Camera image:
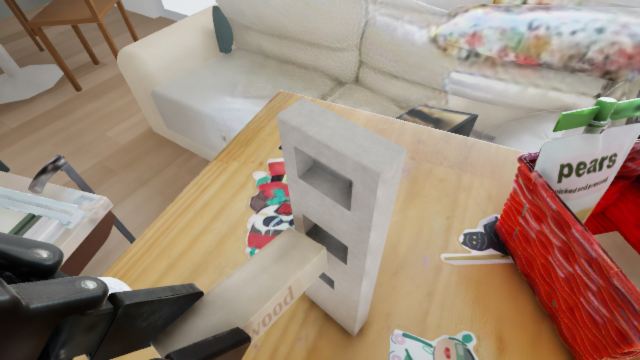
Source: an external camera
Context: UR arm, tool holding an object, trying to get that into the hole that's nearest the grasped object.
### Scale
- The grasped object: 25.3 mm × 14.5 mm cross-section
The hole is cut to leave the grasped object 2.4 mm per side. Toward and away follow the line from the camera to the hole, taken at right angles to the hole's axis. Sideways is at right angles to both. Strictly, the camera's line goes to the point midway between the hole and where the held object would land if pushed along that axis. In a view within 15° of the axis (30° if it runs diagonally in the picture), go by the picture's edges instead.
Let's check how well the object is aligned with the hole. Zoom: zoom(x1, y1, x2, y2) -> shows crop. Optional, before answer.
zoom(130, 140, 350, 360)
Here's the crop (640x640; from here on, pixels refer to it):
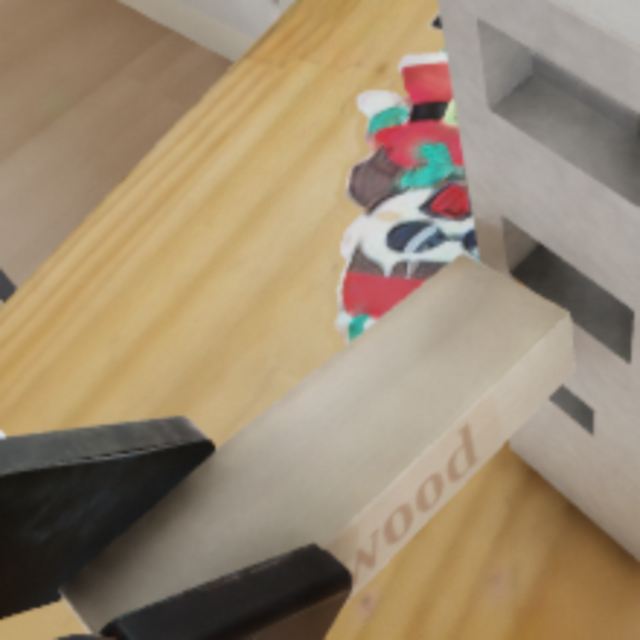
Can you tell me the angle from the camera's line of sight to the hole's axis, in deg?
68°
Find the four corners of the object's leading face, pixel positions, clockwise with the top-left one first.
[462, 250], [571, 311], [577, 371], [472, 308]
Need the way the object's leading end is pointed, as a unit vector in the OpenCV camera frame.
[0.64, -0.47, 0.61]
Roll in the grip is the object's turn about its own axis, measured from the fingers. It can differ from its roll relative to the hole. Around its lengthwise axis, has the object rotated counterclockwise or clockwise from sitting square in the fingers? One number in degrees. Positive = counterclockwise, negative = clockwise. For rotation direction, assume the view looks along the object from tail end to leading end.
+11
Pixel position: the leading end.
[518, 309]
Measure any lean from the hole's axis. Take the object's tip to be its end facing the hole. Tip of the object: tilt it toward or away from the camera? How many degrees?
Toward, 9°
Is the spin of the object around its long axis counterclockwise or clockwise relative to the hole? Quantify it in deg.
Counterclockwise, 11°
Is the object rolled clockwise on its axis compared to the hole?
No
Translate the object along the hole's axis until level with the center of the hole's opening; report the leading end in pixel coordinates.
[550, 278]
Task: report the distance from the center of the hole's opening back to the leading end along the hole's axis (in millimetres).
8.4 mm
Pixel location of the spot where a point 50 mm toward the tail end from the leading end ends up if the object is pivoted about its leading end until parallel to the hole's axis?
[291, 536]
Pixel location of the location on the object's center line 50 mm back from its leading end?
[285, 519]
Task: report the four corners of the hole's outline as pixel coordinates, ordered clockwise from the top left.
[500, 214], [634, 310], [630, 365], [508, 272]
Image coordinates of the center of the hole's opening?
[565, 290]
